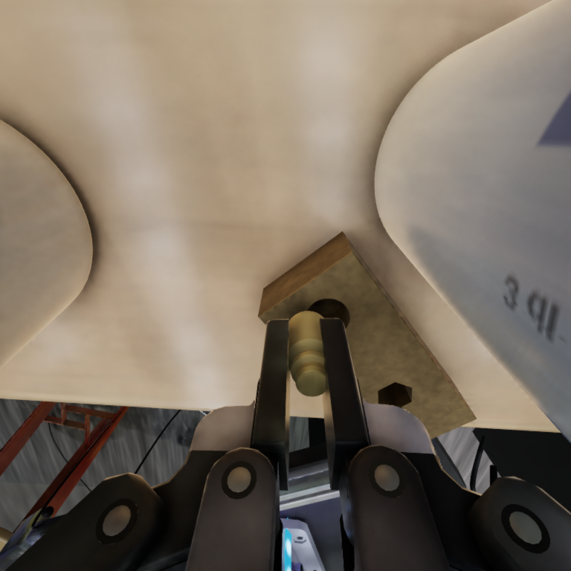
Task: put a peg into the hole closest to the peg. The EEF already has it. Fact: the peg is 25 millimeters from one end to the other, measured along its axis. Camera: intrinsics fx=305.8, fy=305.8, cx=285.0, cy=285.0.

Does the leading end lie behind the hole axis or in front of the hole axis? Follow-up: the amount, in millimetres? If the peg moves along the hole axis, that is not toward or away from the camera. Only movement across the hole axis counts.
2.4 mm in front
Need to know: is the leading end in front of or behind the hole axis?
in front
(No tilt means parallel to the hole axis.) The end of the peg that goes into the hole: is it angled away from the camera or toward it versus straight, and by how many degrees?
Away from the camera, 2°
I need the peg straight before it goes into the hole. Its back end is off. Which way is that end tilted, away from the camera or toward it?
Toward the camera.
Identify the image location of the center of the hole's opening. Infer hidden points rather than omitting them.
[327, 318]
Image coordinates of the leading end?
[307, 328]
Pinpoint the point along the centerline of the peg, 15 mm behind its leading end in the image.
[309, 357]
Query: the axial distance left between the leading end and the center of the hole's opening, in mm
8.2
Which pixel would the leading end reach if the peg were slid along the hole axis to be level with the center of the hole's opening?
[306, 314]
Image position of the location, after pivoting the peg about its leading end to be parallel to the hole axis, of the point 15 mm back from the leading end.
[309, 358]
